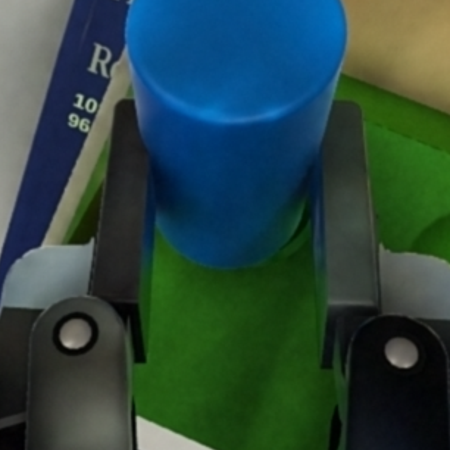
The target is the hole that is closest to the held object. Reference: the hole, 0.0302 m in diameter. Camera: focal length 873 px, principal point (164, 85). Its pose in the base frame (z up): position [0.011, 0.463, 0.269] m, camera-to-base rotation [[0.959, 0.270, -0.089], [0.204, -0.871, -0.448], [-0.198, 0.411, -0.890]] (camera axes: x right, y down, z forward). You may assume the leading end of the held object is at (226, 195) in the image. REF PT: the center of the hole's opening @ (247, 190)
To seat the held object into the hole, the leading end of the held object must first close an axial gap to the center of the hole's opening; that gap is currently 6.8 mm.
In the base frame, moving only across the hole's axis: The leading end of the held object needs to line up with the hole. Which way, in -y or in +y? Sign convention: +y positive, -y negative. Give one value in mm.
1.4
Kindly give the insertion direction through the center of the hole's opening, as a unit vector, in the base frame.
[0.00, -0.48, -0.88]
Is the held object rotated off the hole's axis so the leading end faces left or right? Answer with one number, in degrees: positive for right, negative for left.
-1
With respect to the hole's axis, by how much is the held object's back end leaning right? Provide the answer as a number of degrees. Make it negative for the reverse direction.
1
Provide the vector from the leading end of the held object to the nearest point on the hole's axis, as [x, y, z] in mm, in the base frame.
[3.8, 1.4, -0.8]
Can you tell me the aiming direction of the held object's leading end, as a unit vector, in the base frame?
[0.10, -0.81, -0.58]
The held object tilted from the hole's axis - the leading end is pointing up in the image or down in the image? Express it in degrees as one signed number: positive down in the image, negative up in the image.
26
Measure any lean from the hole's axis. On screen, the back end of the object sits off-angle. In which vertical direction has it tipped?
Up
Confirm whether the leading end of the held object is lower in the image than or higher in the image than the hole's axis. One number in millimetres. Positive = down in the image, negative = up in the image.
0.5
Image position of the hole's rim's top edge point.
(247, 114)
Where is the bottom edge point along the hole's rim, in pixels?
(248, 268)
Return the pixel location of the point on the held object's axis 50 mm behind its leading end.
(232, 57)
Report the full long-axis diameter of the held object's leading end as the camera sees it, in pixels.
153 px
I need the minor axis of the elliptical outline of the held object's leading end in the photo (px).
144 px
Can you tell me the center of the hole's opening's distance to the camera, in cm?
17.4 cm
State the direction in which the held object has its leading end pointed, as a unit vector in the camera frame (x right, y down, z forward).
[0.05, 0.49, 0.87]
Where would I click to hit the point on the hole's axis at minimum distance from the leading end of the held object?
(248, 192)
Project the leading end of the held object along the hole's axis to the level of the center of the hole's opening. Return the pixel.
(227, 192)
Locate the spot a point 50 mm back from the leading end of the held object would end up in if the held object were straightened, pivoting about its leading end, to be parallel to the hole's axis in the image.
(224, 220)
